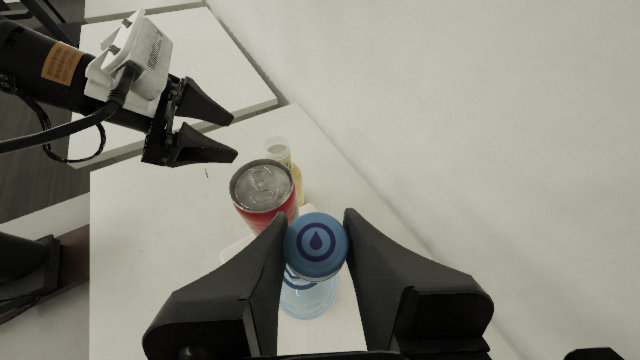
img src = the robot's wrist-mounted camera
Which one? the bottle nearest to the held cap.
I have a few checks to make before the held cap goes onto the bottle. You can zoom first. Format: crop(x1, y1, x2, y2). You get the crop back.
crop(240, 200, 350, 310)
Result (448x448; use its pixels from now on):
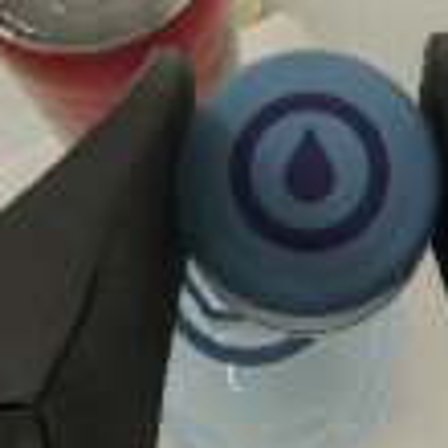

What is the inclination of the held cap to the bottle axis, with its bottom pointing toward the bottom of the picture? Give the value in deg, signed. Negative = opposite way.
-0.6

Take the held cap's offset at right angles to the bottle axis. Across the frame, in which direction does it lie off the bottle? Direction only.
right

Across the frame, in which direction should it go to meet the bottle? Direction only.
left

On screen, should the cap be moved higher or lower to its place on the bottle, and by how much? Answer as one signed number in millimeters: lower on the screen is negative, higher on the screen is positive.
+2.1 mm

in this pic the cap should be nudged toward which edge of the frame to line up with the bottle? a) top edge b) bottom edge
a

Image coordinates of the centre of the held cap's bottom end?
(308, 199)

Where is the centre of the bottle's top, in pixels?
(249, 240)

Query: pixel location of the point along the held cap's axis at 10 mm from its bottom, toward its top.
(309, 176)

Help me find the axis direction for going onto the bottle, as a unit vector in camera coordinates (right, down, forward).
[-0.03, 0.56, 0.83]

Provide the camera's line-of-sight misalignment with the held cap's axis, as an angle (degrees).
14.8

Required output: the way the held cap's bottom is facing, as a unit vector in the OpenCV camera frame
[-0.03, 0.55, 0.83]

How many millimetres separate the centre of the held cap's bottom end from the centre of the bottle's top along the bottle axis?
Can't tell exactly from nearly end-on: probably 25 to 40 mm. A side view would settle it.

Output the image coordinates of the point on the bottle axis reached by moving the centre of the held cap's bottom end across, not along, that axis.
(237, 182)

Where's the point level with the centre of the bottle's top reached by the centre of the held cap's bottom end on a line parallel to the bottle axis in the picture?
(306, 254)
